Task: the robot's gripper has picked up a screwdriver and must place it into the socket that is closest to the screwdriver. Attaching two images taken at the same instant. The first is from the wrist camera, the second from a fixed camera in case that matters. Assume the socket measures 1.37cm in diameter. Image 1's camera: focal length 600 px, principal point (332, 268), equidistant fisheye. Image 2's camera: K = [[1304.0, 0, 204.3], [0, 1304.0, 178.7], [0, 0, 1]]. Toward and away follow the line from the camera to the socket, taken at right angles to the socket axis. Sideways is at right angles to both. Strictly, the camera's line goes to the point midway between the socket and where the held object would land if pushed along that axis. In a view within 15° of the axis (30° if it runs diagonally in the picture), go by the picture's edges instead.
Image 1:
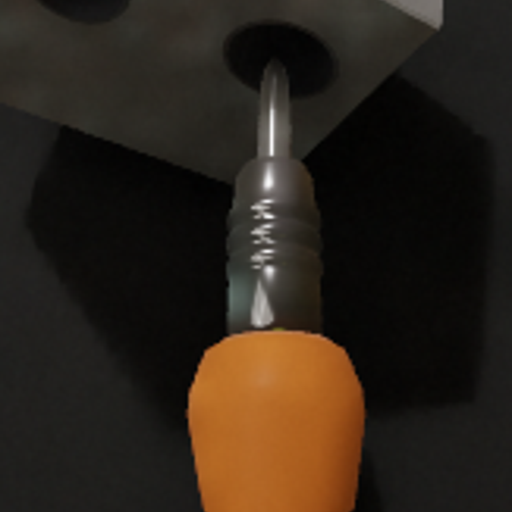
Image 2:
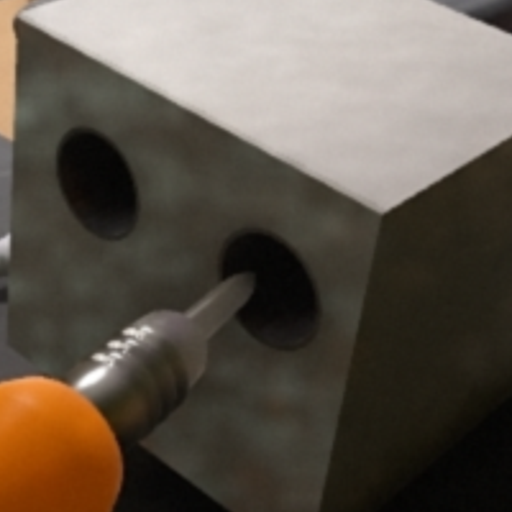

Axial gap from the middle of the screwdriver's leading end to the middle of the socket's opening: 1.6 mm
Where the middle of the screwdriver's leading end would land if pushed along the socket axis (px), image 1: (278, 49)
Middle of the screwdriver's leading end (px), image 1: (275, 59)
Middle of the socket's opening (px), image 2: (268, 289)
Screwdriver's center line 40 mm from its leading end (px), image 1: (276, 394)
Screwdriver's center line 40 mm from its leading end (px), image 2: (33, 467)

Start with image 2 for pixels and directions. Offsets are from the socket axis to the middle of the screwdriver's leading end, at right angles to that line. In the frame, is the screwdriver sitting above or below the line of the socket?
Above

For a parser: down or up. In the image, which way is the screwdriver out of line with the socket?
up
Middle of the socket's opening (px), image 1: (280, 62)
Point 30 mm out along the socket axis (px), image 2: (71, 409)

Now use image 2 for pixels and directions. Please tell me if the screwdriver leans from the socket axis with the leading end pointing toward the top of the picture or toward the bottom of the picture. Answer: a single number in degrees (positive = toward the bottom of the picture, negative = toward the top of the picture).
-7

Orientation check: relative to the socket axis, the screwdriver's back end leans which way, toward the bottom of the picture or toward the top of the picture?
Down
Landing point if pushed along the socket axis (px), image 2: (262, 270)
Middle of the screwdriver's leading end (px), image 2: (253, 275)
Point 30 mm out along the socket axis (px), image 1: (223, 281)

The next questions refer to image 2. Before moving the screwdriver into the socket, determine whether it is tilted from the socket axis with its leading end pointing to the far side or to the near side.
Far side

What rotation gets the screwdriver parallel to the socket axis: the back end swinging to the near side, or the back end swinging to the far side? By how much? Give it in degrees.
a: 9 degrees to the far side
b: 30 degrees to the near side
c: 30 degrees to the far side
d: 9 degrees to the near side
a
